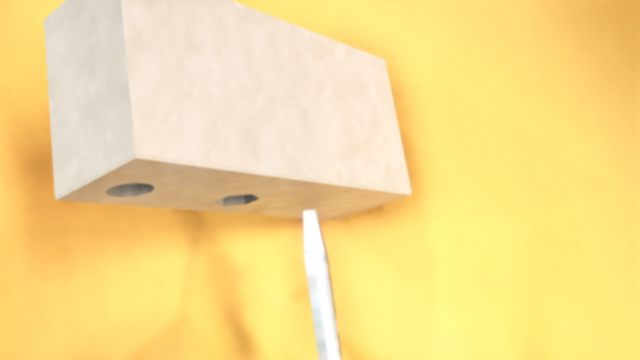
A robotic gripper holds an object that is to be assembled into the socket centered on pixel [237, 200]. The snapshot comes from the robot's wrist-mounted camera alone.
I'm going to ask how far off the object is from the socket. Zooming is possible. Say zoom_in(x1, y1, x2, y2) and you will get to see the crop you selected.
zoom_in(190, 90, 460, 360)
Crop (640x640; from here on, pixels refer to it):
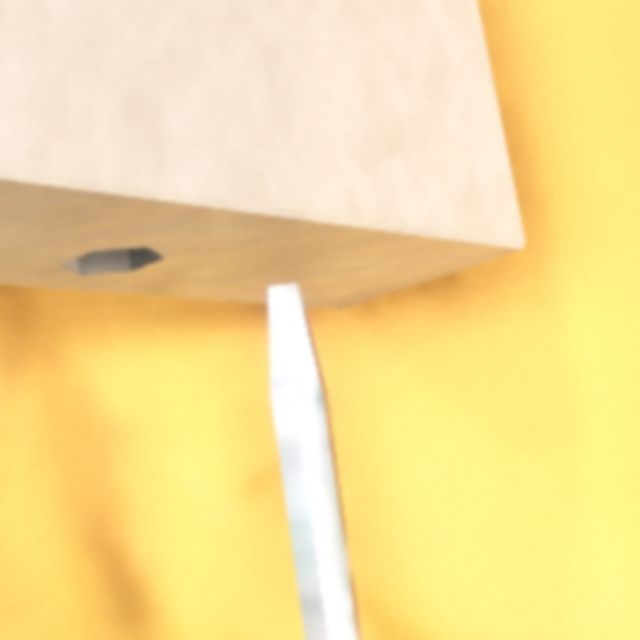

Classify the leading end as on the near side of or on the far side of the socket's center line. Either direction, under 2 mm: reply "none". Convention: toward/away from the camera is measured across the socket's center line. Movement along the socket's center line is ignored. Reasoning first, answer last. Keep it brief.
Leading end at (283, 284), socket at (113, 261)
Gap along the axis ≈ 5.8 mm
Pushed straight in, it lands at (271, 209)
Its miss has a component of 28.1 px to the near side
Scale that way ≈ 3.26 px/mm
Offset = 28.1 / 3.26 = 8.6 mm
So: near side

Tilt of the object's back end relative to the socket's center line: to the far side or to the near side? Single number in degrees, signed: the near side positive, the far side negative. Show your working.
If it were straight, the object would be seen about 78° from end-on
It's seen about 89° from end-on
Its back end leans 89 - 78 = 11° to the far side, so its leading end points to the near side
So: -11
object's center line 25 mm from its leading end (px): (332, 623)
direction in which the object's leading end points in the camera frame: [-0.14, -0.99, 0.05]
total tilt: 12°
